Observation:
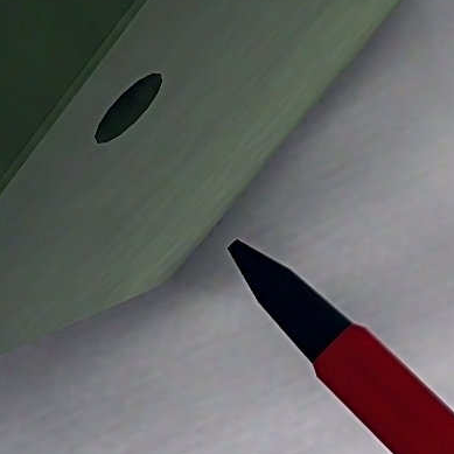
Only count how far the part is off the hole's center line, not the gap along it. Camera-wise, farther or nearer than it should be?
Nearer

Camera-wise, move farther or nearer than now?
Farther

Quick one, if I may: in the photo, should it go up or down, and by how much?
Up, 2 mm

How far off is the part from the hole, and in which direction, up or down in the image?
2 mm down

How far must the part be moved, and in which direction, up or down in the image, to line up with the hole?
2 mm up

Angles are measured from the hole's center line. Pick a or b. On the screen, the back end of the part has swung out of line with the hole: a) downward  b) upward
a

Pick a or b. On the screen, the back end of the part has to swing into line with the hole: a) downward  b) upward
b
